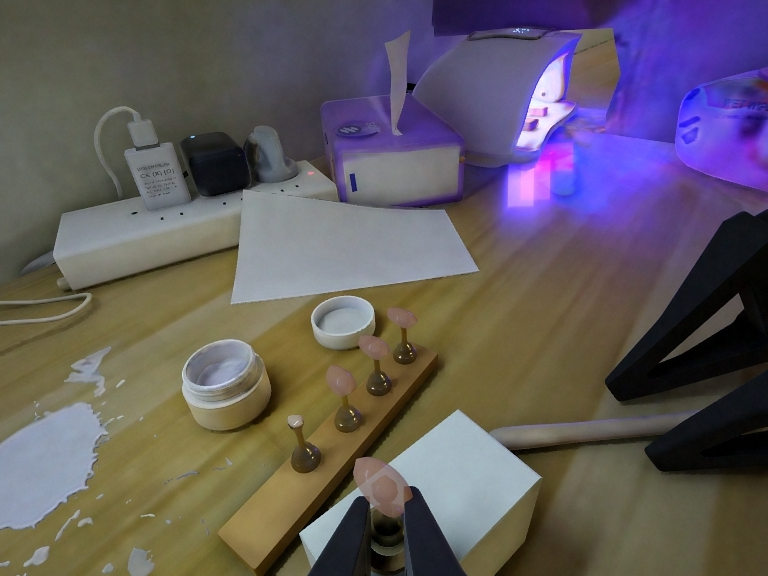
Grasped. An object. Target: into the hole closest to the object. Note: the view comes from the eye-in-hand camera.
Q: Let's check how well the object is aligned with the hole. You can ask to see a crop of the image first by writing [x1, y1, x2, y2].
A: [300, 366, 510, 576]
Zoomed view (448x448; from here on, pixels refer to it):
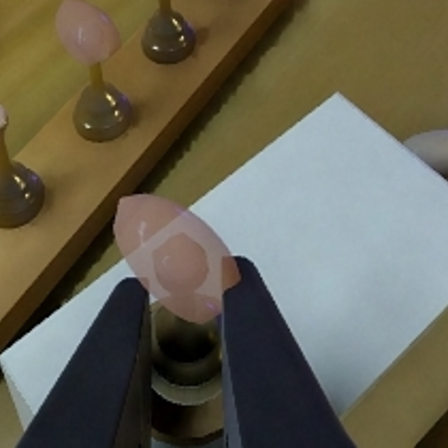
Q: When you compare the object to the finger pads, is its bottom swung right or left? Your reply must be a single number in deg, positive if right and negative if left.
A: 1
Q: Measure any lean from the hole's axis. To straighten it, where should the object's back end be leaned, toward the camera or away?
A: It should be leaned away from the camera.
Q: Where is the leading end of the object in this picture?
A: [188, 351]
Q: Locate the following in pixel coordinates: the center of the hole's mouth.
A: [187, 364]
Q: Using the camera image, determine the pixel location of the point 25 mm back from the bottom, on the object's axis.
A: [180, 252]
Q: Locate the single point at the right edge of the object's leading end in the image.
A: [237, 345]
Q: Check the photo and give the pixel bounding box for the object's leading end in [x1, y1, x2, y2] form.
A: [140, 302, 236, 405]
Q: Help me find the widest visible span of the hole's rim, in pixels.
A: 138 px
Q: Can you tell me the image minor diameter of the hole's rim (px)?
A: 130 px
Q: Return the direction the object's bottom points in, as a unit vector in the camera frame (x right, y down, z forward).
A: [0.04, 0.76, 0.65]
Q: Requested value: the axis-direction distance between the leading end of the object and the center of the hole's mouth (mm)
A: 3.7 mm
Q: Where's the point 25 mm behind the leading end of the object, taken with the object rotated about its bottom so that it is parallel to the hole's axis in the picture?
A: [176, 230]
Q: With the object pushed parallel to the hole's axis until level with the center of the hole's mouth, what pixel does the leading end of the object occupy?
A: [190, 367]
